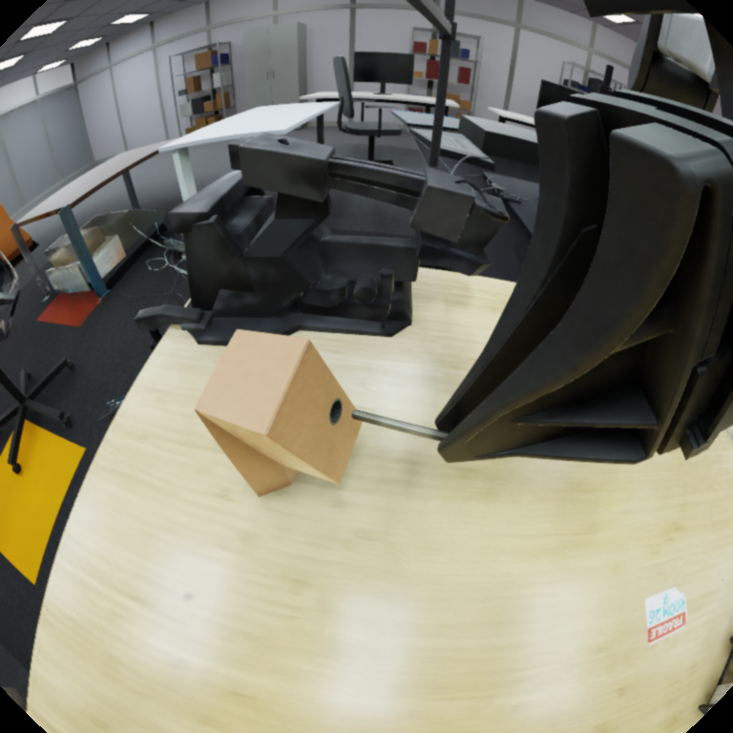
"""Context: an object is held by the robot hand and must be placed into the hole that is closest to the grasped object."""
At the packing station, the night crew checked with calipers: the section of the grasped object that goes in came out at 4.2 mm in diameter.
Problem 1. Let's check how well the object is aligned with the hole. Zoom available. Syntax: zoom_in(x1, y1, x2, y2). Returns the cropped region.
zoom_in(320, 350, 440, 470)
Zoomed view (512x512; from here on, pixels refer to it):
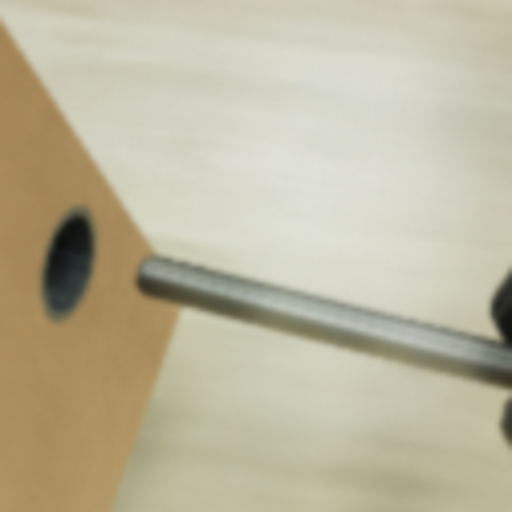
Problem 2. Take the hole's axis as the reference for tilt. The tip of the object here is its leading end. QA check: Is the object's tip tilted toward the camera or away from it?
The tip is tilted 4° toward the camera.
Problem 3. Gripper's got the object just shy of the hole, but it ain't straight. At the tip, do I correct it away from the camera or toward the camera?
Away
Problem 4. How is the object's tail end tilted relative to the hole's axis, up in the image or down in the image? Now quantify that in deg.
Down, 2°
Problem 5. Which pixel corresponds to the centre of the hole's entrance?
(69, 264)
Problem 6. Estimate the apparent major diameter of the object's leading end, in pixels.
42 px
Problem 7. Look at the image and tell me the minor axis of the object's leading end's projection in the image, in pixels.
14 px
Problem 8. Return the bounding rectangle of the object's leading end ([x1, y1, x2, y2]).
[133, 252, 150, 293]
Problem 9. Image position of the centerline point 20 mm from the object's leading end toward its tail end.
(333, 323)
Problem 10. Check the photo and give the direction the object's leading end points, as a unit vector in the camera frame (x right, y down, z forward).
[-0.93, -0.20, 0.32]
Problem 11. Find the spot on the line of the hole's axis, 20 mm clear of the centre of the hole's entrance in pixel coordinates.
(252, 306)
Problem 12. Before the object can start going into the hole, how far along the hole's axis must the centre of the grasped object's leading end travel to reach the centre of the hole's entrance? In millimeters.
8.1 mm
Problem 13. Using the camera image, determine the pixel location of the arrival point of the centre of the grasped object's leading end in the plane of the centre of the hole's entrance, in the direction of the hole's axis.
(70, 256)
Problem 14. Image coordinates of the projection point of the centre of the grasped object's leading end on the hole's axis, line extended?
(140, 280)
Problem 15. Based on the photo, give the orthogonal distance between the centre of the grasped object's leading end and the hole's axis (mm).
0.8 mm
